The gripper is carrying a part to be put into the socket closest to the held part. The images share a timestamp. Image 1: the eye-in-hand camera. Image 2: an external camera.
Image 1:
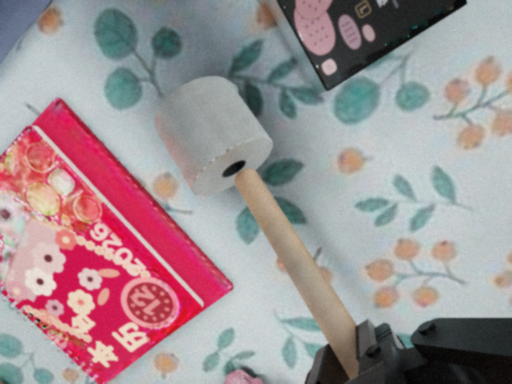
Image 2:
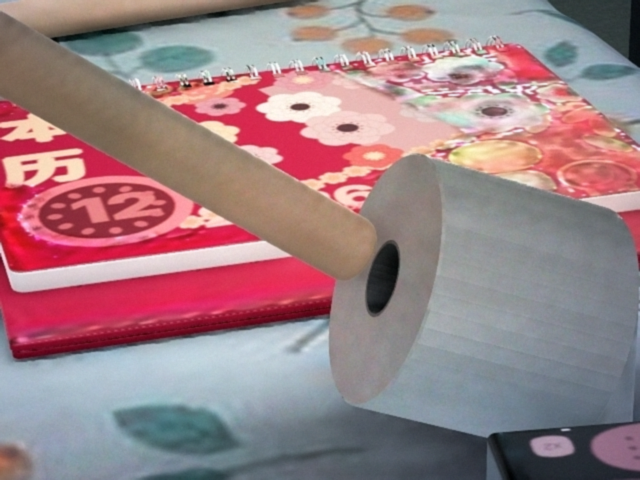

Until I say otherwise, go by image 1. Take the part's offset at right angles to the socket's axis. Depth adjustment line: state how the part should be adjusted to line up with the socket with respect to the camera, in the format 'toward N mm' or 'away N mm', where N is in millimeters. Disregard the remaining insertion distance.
away 6.4 mm

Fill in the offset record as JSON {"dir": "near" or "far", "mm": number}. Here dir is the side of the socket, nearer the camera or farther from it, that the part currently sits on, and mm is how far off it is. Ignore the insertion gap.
{"dir": "near", "mm": 6.4}

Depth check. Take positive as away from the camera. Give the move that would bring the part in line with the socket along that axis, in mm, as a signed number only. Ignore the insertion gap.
+6.4

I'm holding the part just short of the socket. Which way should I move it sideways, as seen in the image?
Left.

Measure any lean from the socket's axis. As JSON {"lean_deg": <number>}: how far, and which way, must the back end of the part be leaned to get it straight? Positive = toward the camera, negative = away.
{"lean_deg": -14}
